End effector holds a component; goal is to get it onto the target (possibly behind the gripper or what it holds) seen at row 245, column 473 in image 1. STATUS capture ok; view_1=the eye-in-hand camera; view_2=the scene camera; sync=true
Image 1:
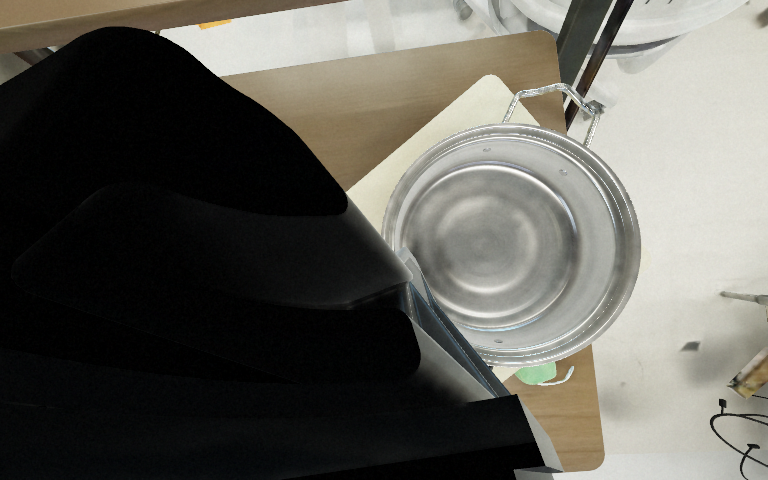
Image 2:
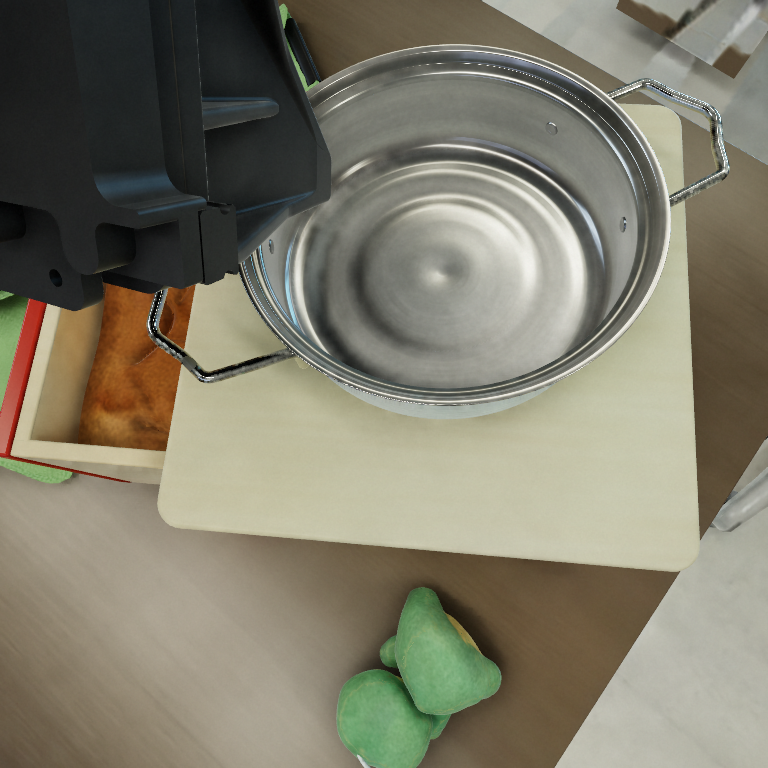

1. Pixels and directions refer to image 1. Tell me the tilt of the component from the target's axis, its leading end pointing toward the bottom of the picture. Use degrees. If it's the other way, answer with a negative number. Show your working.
Leading end at (483, 244)
30 mm back along its center line: (501, 241)
If it were straight, that would be at (509, 245)
The difference has a component of 3.7 px toward the top of the picture
At about 2.47 px/mm, that's 3.7 / 2.47 = 1.5 mm
Its back end leans asin(1.5 / 30) = 3° that way, so its leading end points toward the bottom of the picture
So: 3

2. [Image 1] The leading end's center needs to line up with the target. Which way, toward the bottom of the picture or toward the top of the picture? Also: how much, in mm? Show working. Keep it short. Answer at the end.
Leading end at (483, 244), target at (473, 245)
Gap along the axis ≈ 17.7 mm
Pushed straight on, it lands at (473, 244)
Its miss has a component of 1.3 px toward the top of the picture
Scale that way ≈ 1.69 px/mm
Offset = 1.3 / 1.69 = 0.8 mm
So: down, 0.8 mm

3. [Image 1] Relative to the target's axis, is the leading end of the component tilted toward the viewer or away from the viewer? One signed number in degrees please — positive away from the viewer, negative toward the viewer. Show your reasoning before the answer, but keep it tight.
Leading end at (483, 244)
30 mm back along its center line: (501, 241)
If it were straight, that would be at (509, 245)
The difference has a component of 8.7 px toward the viewer
At about 2.52 px/mm, that's 8.7 / 2.52 = 3.5 mm
Its back end leans asin(3.5 / 30) = 7° that way, so its leading end points away from the viewer
So: 7
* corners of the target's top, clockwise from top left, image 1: (298, 230), (492, 68), (659, 261), (453, 422)
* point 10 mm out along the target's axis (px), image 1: (478, 245)
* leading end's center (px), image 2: (442, 272)
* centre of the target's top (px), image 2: (437, 298)
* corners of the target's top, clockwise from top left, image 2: (230, 83), (682, 104), (703, 575), (151, 525)
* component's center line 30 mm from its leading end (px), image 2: (444, 201)
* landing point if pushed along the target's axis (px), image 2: (439, 297)

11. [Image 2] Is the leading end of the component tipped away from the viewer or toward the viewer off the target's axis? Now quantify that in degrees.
toward, 6°

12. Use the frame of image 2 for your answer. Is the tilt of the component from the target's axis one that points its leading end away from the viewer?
no
